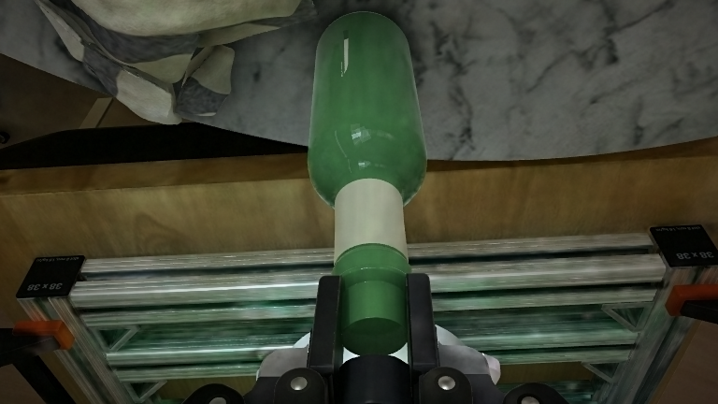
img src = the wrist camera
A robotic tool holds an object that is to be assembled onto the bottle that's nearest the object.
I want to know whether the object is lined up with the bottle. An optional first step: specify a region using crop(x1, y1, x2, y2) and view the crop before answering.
crop(300, 254, 450, 404)
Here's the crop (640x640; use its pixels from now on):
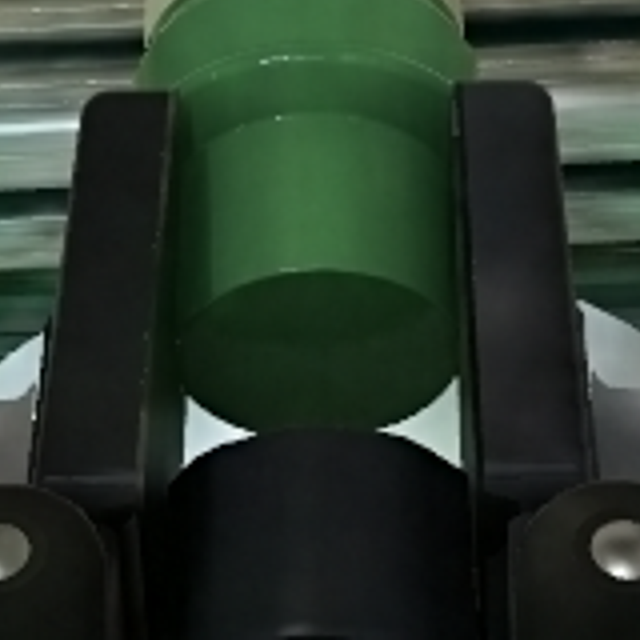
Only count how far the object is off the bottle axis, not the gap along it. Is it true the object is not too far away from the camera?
No
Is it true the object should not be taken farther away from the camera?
Yes
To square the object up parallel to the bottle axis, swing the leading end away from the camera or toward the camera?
Toward
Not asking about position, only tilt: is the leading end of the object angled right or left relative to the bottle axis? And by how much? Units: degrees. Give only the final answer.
Right, 1°
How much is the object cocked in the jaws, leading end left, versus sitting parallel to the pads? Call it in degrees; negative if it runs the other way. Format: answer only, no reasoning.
1
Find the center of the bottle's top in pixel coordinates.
[317, 359]
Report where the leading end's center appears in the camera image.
[322, 521]
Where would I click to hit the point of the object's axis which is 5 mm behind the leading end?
[323, 589]
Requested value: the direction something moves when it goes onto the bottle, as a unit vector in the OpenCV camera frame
[-0.02, -0.67, 0.74]
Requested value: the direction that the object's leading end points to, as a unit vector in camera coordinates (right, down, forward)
[0.01, -0.64, 0.77]
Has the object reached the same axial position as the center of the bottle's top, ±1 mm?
No
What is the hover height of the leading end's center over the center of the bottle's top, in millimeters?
10.6 mm
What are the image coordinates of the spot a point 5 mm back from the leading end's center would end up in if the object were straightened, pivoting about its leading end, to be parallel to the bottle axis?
[325, 590]
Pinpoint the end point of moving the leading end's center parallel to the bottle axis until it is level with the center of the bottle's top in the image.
[316, 385]
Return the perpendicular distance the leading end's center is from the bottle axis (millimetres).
3.1 mm
